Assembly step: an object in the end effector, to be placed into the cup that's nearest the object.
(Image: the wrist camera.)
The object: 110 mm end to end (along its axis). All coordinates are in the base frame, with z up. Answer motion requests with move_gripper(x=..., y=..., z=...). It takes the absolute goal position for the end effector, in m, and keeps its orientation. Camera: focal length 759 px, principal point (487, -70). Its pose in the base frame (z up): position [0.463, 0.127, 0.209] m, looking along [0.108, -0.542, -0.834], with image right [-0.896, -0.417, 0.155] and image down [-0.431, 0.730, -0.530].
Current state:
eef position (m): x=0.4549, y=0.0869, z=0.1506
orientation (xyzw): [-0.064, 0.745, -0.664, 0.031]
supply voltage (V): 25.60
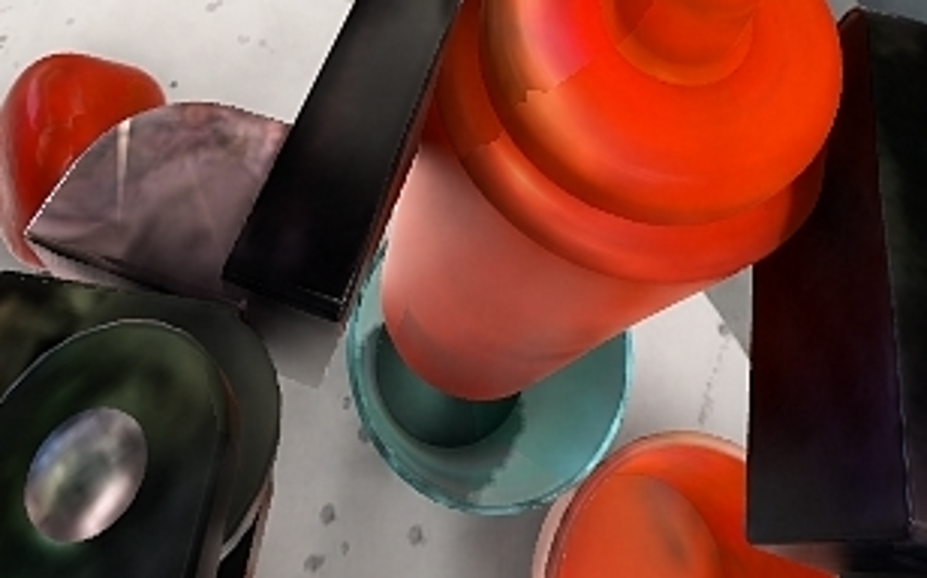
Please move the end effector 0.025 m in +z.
move_gripper(x=0.4549, y=0.0869, z=0.1756)
